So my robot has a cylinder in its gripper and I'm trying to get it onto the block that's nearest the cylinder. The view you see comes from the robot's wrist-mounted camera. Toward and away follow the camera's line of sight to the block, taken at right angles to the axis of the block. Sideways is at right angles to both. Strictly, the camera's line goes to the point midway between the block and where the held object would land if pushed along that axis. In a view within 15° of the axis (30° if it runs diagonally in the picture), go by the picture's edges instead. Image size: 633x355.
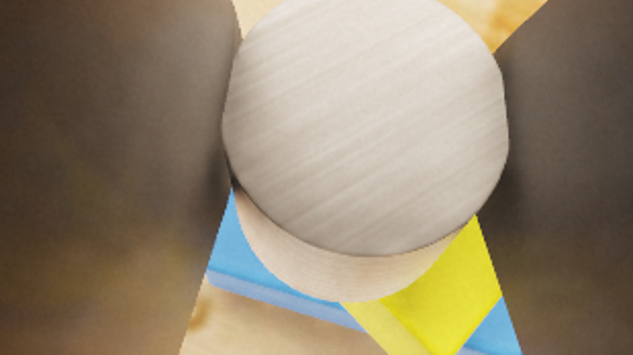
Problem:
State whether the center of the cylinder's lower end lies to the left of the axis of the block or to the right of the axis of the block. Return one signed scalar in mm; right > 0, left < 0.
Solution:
-10.6

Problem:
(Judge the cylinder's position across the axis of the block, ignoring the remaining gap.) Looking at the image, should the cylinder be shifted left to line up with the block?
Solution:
No

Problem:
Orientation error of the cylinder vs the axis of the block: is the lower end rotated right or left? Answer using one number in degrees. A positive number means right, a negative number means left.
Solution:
2

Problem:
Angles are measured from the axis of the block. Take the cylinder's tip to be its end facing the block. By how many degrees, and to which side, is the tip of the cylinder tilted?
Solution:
2° to the right

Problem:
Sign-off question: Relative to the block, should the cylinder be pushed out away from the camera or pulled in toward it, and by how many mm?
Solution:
Out away from the camera, 6.6 mm

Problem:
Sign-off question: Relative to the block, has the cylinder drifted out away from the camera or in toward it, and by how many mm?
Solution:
In toward the camera, 6.6 mm

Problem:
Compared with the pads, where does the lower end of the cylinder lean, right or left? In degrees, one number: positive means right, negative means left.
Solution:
0
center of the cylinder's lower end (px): (347, 183)
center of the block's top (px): (429, 195)
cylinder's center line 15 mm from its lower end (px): (356, 148)
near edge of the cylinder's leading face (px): (286, 284)
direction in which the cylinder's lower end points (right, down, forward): [-0.08, 0.51, 0.86]
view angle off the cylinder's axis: 17°
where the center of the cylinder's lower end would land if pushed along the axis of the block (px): (343, 194)
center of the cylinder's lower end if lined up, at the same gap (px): (437, 184)
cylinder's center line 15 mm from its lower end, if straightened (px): (359, 151)
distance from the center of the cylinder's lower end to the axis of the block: 12.5 mm
